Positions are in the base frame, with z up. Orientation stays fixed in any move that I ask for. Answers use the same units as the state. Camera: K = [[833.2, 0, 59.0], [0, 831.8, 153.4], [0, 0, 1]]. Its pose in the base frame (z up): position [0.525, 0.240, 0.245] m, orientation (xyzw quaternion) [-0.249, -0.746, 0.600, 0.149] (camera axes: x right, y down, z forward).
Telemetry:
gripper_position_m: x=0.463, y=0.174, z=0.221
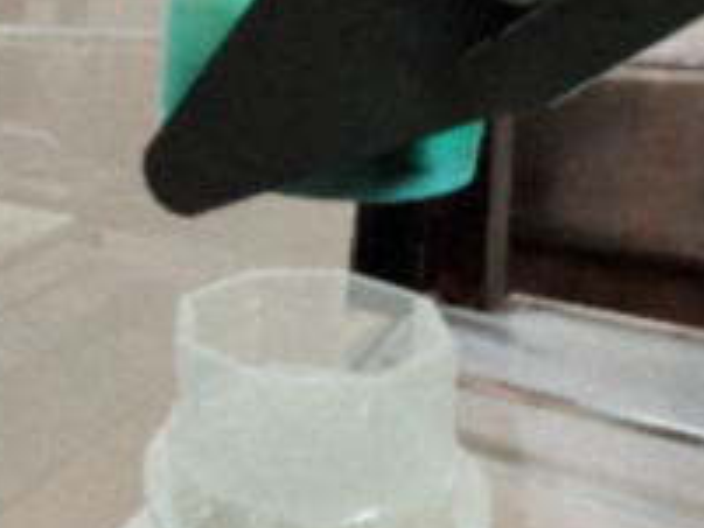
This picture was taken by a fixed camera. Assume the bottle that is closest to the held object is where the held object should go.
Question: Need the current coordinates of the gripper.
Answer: x=0.463, y=0.174, z=0.221

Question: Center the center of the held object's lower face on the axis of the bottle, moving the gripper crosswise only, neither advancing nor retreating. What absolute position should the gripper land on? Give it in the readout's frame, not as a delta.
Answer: x=0.472, y=0.182, z=0.221
